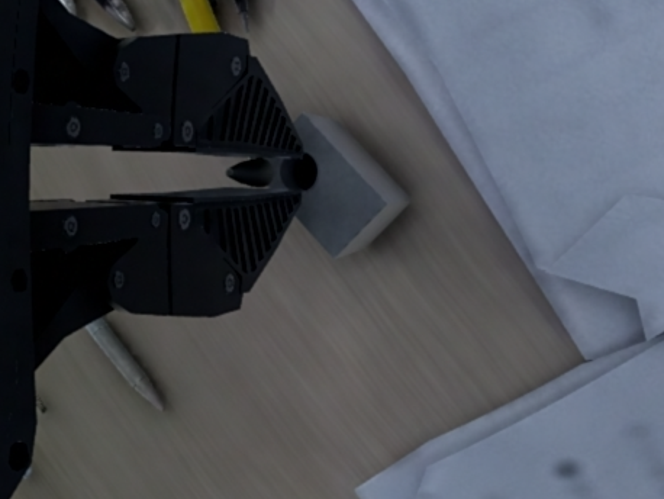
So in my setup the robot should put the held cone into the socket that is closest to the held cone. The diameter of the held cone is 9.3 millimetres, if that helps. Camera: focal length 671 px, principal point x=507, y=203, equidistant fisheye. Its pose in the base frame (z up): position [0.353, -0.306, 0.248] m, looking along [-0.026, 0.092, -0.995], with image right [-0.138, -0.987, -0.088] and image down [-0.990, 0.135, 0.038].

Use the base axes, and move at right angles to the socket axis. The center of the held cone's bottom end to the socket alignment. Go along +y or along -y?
-y
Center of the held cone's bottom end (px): x=261, y=173
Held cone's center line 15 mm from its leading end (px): x=237, y=172
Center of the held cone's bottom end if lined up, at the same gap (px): x=279, y=171
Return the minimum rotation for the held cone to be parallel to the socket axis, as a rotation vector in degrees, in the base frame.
[3, -1, 0]
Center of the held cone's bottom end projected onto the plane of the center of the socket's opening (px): x=281, y=173
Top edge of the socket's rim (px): x=298, y=150
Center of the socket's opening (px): x=298, y=171
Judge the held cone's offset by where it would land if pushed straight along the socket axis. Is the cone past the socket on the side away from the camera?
Yes
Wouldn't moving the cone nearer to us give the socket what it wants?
Yes
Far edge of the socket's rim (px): x=279, y=171
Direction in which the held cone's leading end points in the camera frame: [0.14, -0.03, 0.99]
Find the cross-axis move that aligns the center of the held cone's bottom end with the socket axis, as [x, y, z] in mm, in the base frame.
[-0.4, -6.4, 0.0]
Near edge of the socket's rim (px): x=317, y=171
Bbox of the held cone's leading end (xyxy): [248, 158, 273, 187]
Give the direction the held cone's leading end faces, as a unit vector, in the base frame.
[-0.01, -0.05, -1.00]
